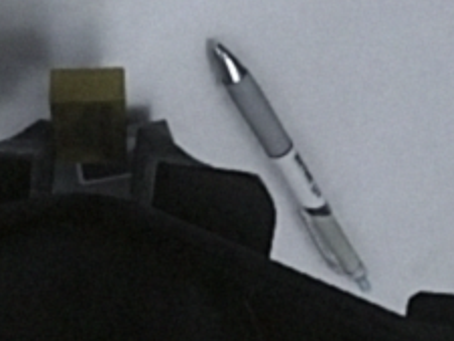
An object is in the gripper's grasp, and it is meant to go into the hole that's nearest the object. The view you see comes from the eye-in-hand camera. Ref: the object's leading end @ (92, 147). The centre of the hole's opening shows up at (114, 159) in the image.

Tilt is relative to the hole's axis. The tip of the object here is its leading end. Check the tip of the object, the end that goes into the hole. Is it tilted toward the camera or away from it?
Away from it
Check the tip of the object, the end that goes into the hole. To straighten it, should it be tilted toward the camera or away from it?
Toward the camera
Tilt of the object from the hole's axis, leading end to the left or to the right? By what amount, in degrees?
0°
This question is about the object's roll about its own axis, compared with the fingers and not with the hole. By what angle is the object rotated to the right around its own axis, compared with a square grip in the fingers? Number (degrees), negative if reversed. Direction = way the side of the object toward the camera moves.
5
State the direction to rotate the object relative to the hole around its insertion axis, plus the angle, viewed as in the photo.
counterclockwise, 9°
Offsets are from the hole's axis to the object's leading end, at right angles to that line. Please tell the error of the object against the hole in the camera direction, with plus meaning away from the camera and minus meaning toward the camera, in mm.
-10.2 mm
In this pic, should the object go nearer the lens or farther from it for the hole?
Farther
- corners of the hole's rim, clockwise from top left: (77, 148), (142, 137), (153, 169), (84, 181)
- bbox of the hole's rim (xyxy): [77, 137, 153, 181]
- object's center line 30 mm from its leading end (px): (87, 88)
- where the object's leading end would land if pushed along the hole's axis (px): (94, 183)
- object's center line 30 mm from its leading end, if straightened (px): (87, 76)
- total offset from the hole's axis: 12.6 mm
